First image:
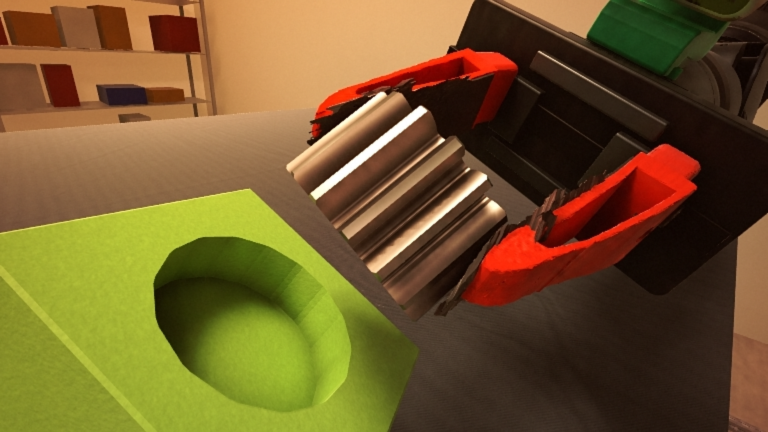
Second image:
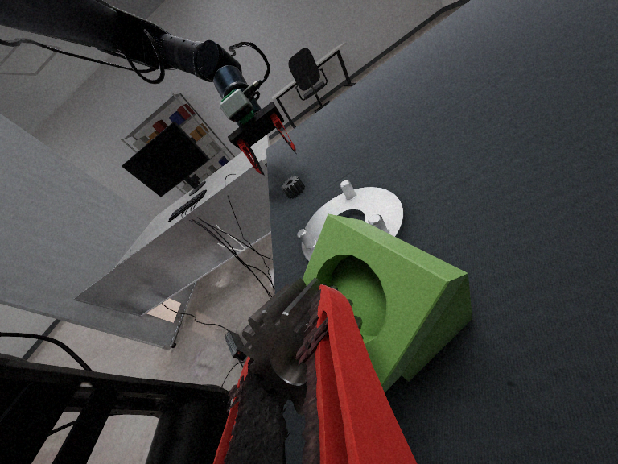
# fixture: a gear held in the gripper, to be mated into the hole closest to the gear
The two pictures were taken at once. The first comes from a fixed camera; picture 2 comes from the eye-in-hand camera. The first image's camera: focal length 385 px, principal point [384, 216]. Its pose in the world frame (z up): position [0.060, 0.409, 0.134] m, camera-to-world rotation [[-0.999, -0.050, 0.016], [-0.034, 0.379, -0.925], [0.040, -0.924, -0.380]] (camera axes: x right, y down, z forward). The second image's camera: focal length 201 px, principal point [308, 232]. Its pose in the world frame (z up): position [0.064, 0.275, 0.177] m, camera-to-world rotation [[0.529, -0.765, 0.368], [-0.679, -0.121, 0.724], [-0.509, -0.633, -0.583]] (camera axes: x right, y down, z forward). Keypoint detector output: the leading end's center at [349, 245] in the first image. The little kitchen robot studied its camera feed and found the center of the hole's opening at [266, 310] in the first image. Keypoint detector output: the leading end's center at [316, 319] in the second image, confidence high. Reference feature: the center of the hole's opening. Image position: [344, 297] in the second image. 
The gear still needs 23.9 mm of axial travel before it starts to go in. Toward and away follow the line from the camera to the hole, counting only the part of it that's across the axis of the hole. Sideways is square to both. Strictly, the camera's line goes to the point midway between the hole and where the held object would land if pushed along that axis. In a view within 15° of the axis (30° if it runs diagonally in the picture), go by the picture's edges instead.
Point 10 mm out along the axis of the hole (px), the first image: [290, 280]
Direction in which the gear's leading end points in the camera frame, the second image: [0.43, -0.24, 0.87]
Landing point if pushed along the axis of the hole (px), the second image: [347, 309]
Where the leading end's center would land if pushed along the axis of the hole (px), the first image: [290, 315]

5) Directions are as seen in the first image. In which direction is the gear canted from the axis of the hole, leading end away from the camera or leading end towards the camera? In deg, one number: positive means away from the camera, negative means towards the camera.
-25

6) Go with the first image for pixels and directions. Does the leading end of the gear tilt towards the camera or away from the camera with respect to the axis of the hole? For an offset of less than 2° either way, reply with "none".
Towards

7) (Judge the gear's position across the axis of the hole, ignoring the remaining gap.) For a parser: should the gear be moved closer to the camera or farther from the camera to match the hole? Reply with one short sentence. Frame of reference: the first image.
It should be moved closer to the camera.

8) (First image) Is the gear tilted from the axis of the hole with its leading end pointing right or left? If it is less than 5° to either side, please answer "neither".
Left

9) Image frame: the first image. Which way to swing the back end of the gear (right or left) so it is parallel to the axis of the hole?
Left
